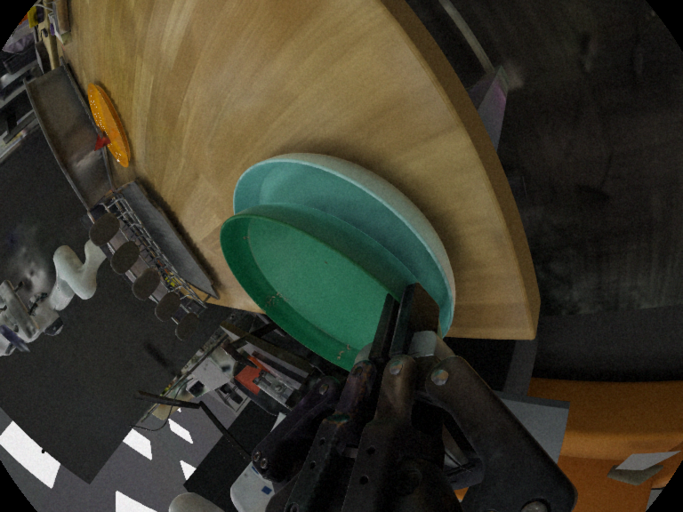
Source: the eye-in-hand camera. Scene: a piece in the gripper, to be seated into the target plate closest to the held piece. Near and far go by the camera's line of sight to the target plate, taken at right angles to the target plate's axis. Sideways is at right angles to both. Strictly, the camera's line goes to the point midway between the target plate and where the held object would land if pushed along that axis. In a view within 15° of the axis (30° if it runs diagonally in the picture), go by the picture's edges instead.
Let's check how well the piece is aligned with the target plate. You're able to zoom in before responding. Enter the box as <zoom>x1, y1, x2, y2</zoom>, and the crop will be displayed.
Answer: <zoom>90, 92, 510, 512</zoom>
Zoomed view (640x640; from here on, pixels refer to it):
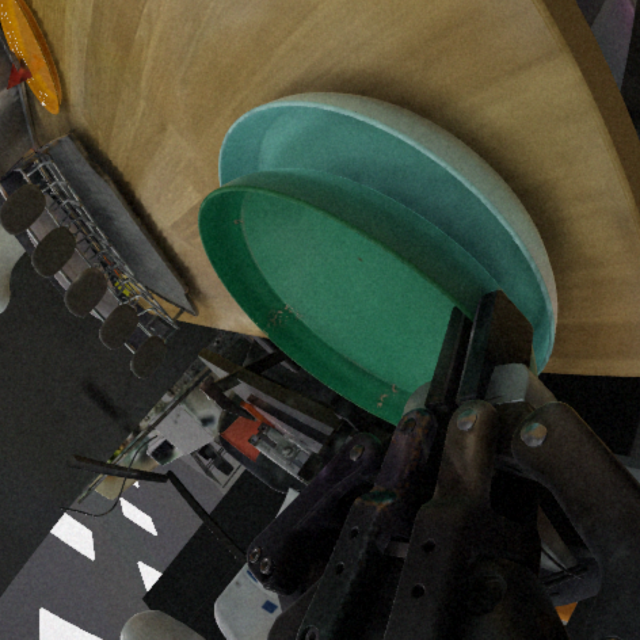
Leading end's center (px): [370, 309]
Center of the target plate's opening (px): [359, 282]
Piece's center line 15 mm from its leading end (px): [353, 332]
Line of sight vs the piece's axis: 65°
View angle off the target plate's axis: 63°
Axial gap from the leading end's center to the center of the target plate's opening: 2.2 mm
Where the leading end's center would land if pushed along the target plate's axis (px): [373, 306]
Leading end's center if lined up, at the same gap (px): [357, 285]
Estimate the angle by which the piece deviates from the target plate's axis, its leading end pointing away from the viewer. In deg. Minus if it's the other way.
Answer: 0
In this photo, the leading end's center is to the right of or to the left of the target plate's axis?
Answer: Right
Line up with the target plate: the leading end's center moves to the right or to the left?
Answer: Left
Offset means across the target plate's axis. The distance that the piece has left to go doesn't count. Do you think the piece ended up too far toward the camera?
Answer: No
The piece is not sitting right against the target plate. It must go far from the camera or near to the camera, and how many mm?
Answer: Near to the camera, by 12.0 mm.
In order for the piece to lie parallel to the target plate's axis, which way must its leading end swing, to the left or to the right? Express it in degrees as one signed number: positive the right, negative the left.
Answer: +1
